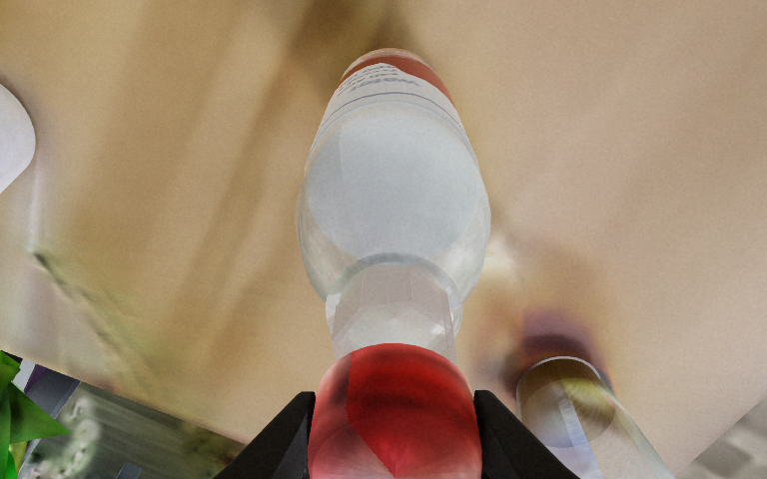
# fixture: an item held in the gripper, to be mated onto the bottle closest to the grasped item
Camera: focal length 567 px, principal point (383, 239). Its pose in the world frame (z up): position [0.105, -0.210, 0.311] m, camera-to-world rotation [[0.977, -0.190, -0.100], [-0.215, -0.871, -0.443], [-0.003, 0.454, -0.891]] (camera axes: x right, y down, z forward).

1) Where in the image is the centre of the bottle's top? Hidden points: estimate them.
(394, 353)

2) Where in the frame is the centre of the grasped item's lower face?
(394, 407)

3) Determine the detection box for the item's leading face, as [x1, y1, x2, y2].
[315, 343, 473, 463]

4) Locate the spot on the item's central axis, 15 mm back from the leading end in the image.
(395, 467)

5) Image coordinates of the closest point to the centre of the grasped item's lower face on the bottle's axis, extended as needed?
(394, 379)

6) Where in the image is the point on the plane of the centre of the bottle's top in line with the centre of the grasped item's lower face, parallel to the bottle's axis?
(394, 380)

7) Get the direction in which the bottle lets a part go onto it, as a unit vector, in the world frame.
[0.00, 0.00, -1.00]

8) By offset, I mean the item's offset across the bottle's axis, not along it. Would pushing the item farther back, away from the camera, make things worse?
Yes

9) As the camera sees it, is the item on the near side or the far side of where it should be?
the far side

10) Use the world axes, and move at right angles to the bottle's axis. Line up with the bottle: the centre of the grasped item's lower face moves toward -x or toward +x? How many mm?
+x, 1.5 mm

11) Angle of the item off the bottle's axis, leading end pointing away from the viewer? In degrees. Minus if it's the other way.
0

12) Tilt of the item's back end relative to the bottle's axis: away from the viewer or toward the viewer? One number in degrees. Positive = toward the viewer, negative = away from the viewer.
0

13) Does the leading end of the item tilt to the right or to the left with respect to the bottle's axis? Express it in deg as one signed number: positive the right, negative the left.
0

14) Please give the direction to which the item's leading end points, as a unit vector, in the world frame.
[0.00, 0.01, -1.00]

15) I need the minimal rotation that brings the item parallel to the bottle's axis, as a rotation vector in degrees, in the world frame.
[0, 0, 0]
